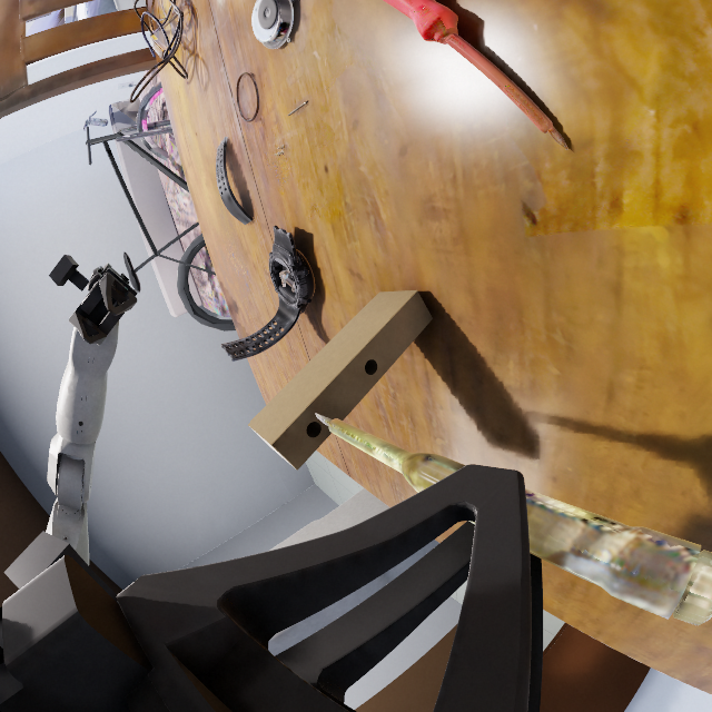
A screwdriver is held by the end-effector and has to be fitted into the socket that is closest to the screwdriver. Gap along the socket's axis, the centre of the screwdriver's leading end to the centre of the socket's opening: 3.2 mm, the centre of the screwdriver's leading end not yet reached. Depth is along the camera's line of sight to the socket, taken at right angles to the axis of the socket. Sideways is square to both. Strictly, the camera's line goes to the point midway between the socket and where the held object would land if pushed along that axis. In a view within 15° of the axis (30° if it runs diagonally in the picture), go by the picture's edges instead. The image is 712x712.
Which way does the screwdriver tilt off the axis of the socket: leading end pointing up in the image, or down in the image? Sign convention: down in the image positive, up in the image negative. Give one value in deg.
-0.8
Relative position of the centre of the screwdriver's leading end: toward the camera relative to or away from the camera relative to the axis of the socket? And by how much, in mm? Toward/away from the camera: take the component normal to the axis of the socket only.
toward, 4.2 mm
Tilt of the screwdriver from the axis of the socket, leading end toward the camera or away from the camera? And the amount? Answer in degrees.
away, 0.3°
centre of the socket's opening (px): (313, 429)
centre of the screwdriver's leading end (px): (316, 415)
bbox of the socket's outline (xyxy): [306, 421, 321, 437]
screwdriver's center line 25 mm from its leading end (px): (348, 432)
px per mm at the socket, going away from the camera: 2.0
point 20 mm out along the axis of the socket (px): (338, 443)
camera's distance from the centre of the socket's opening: 15.9 cm
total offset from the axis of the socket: 7.1 mm
